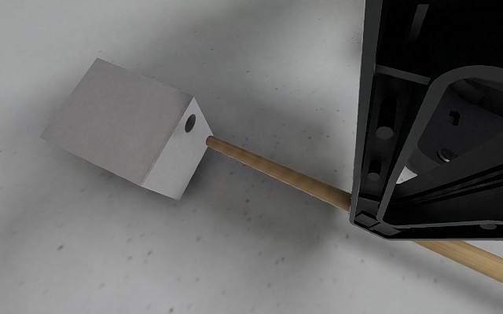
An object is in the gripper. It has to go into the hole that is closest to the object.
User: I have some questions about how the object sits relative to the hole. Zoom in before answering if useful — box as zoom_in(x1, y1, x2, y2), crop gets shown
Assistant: zoom_in(180, 70, 290, 180)
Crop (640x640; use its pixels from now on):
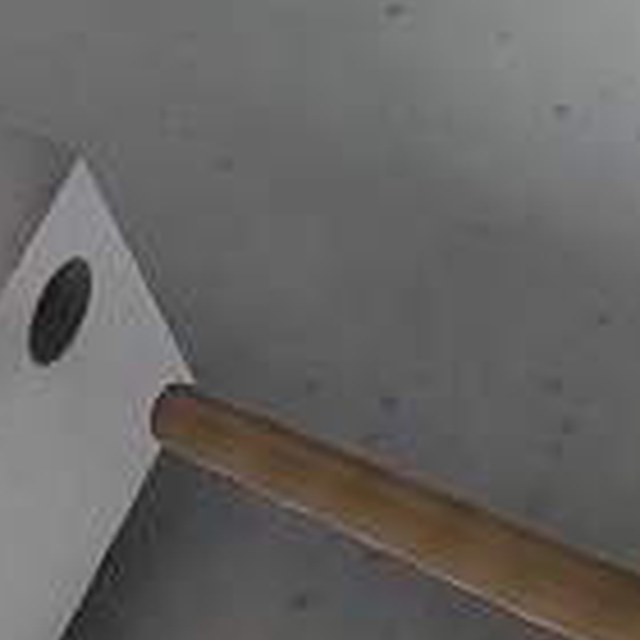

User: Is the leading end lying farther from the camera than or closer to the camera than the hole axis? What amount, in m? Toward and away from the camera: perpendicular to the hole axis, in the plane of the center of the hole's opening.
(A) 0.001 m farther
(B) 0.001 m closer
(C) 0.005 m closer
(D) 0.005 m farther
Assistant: D

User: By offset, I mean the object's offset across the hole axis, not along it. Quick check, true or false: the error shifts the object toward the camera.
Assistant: False
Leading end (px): (159, 406)
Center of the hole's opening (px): (60, 312)
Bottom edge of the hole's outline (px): (39, 363)
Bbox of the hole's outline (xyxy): [30, 260, 90, 363]
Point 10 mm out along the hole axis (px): (207, 374)
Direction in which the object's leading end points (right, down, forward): [-0.90, -0.40, 0.16]
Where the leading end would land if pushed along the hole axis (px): (71, 369)
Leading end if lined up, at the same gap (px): (154, 351)
